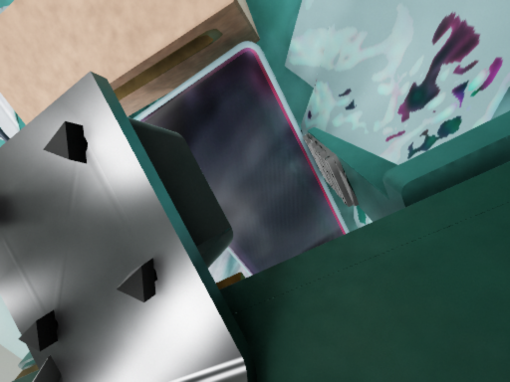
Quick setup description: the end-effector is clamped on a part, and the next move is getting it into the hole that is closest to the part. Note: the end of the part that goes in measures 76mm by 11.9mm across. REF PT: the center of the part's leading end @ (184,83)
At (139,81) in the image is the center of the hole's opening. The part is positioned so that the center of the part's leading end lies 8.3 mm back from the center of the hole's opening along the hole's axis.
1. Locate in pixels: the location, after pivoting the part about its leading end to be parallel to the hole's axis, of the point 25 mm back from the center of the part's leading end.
(209,132)

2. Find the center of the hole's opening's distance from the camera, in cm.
12.3 cm

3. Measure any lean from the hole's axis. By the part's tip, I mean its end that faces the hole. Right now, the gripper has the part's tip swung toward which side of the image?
Left

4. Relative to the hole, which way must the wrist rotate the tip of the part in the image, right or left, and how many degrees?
Right, 8 degrees

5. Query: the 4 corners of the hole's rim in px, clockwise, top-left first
(71,118), (204,33), (215,40), (94,115)

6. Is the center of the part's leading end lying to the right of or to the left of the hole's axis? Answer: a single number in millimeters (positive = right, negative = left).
+18.0

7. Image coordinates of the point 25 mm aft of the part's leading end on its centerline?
(215,129)

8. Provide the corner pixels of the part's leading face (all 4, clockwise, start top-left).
(125,123), (247,36), (246,40), (133,120)

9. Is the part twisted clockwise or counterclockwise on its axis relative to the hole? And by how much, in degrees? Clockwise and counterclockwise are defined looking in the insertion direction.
10° clockwise

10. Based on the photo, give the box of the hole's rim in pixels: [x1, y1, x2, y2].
[71, 33, 215, 118]

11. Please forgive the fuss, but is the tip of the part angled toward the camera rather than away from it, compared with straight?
Yes

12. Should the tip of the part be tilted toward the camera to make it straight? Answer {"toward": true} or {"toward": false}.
{"toward": false}

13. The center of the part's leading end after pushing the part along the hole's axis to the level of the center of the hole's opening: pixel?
(175,64)
